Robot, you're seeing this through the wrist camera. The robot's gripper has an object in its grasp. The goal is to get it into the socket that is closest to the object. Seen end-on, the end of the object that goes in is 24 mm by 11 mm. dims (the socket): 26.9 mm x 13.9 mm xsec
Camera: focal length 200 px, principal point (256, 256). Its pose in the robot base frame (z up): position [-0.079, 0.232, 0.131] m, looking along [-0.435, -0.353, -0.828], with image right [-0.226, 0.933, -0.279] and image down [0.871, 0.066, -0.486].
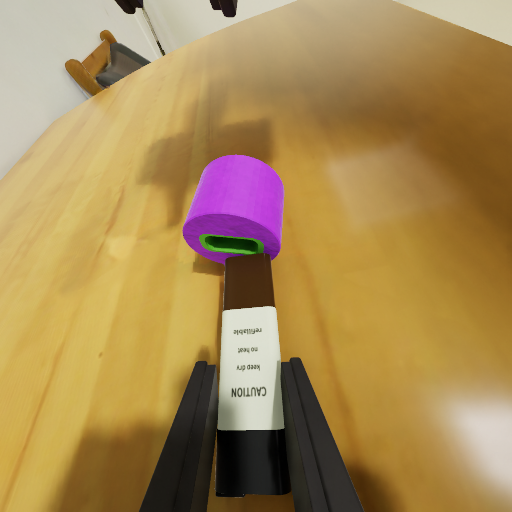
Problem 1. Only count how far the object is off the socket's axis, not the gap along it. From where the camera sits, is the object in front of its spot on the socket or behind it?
behind
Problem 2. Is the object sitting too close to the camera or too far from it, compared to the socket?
Too far
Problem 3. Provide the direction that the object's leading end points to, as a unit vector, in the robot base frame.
[-0.96, -0.28, 0.01]
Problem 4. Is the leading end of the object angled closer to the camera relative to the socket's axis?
No
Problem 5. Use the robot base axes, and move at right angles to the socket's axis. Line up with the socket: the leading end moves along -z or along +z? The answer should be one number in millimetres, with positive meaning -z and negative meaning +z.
-9
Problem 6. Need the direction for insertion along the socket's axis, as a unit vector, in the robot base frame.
[-0.99, -0.12, 0.00]
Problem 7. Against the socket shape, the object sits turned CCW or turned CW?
CCW
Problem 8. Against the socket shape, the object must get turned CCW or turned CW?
CW
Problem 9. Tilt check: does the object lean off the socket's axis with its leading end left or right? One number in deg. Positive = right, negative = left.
-9
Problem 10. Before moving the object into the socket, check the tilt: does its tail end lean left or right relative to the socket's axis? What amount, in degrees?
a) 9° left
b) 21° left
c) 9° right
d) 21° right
c
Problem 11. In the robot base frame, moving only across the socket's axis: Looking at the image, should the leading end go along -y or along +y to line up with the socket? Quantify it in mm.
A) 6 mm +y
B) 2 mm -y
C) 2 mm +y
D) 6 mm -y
D
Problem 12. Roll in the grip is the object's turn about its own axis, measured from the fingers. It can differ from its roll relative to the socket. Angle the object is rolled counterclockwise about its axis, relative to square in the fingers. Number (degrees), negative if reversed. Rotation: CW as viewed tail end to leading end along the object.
12
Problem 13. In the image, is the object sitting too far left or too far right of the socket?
Right
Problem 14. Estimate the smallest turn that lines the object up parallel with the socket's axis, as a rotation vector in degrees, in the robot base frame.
[0, -1, -9]
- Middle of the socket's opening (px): (231, 245)
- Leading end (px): (248, 260)
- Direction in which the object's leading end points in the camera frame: [-0.04, -0.86, 0.51]
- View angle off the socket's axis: 60°
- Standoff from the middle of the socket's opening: 4 mm
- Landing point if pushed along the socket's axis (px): (249, 254)
